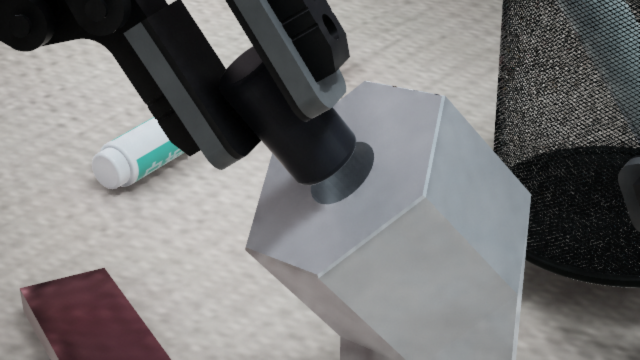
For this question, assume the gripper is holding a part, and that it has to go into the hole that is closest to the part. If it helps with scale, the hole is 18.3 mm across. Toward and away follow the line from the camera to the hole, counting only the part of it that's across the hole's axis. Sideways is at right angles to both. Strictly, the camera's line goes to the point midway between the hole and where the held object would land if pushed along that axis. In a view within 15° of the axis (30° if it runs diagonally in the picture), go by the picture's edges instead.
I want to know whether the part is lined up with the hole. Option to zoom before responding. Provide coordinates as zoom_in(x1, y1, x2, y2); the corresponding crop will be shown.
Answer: zoom_in(190, 50, 420, 280)
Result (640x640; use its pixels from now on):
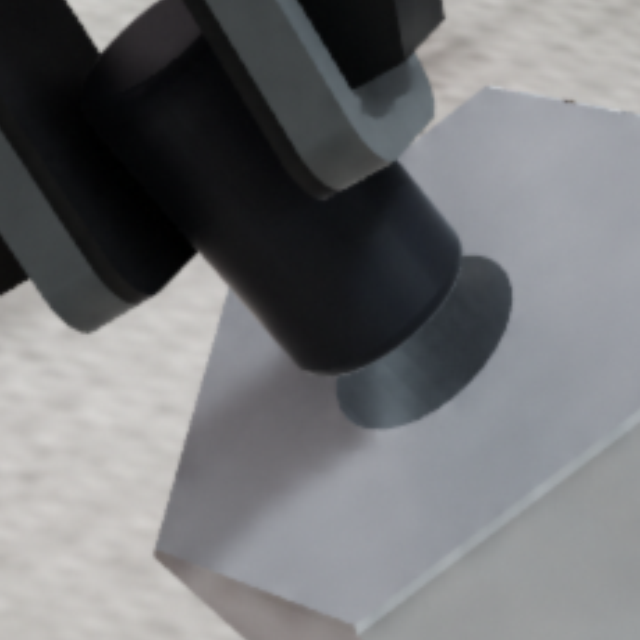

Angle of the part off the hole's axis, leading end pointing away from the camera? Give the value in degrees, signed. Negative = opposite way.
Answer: -9.4

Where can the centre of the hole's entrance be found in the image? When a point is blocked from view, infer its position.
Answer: (423, 341)

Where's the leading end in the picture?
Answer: (386, 310)

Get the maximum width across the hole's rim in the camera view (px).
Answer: 215

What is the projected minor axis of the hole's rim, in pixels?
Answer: 121

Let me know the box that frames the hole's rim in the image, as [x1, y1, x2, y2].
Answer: [336, 255, 511, 429]

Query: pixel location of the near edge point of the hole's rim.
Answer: (466, 385)

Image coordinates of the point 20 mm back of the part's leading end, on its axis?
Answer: (243, 140)

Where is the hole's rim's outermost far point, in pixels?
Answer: (381, 299)

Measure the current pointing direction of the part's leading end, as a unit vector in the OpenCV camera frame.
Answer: [0.59, 0.69, 0.41]

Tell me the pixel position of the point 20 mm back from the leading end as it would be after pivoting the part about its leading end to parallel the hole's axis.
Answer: (242, 164)

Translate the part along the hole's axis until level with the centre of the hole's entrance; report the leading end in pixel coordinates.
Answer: (419, 344)
